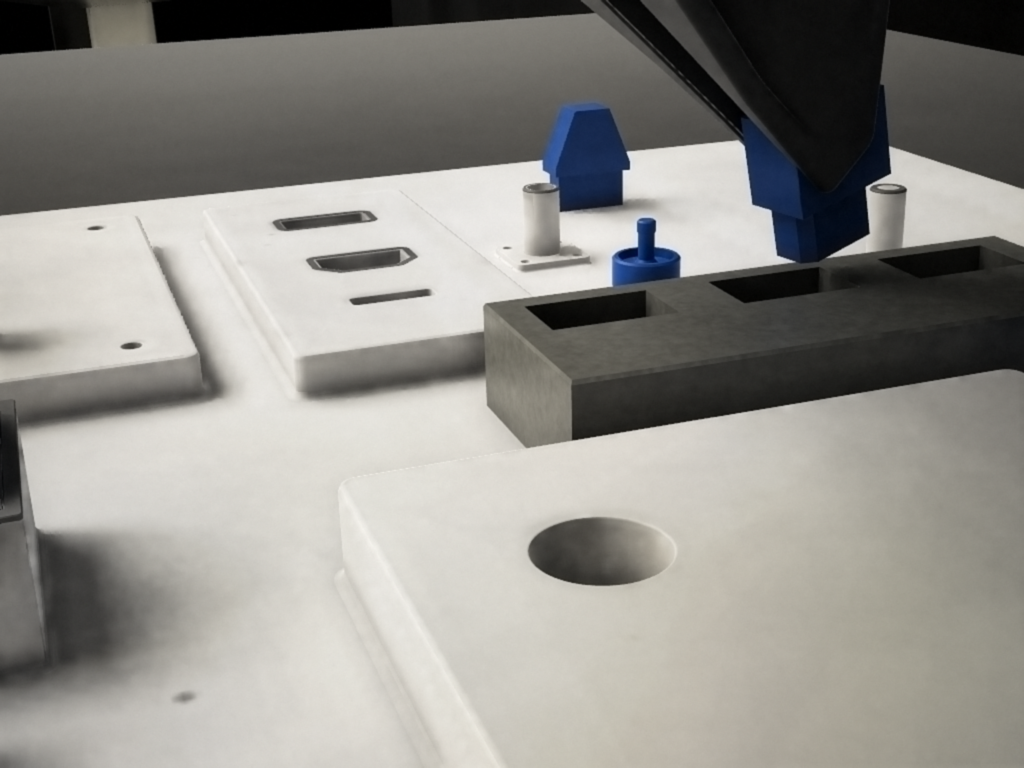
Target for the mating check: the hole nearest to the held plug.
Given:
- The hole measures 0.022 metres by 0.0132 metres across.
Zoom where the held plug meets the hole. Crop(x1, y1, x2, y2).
crop(660, 90, 1010, 440)
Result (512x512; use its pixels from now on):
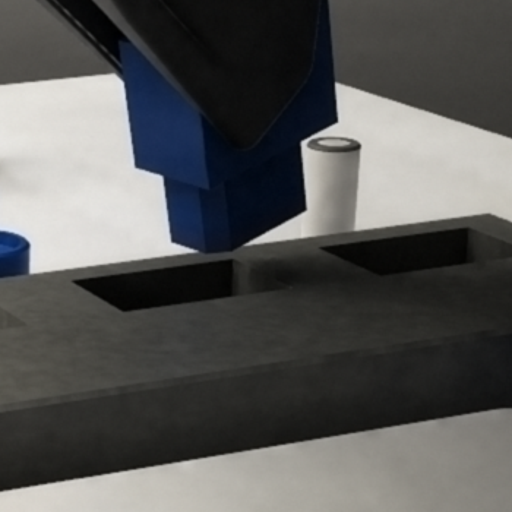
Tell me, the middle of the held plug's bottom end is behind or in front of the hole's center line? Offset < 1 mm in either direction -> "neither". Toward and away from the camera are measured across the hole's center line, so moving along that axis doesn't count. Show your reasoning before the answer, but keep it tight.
Lower end at (244, 222), hole at (180, 284)
Gap along the axis ≈ 5.7 mm
Pushed straight in, it lands at (242, 269)
Its miss has a component of 17.3 px away from the viewer
Scale that way ≈ 2.45 px/mm
Offset = 17.3 / 2.45 = 7.1 mm
Final answer: Behind
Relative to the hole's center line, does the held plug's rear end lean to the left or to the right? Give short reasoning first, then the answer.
Lower end at (244, 222)
10 mm back along its center line: (236, 145)
If it were straight, that would be at (249, 139)
The difference has a component of 12.6 px to the left
At about 8.81 px/mm, that's 12.6 / 8.81 = 1.4 mm
Its rear end leans asin(1.4 / 10) = 8° that way, so its lower end points to the right
Final answer: Left
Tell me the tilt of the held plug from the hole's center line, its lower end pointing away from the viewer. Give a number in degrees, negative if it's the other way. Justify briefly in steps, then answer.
If it were straight, the held plug would be seen about 75° from end-on
It's seen about 64° from end-on
Its rear end leans 75 - 64 = 11° toward the viewer, so its lower end points away from the viewer
Final answer: 11
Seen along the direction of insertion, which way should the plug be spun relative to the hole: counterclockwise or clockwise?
It should be spun clockwise.
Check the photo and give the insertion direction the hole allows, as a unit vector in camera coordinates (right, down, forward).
[0.03, 0.93, 0.36]
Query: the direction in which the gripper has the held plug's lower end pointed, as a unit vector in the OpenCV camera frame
[0.20, 0.85, 0.48]
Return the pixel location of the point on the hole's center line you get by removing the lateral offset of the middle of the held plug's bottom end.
(182, 237)
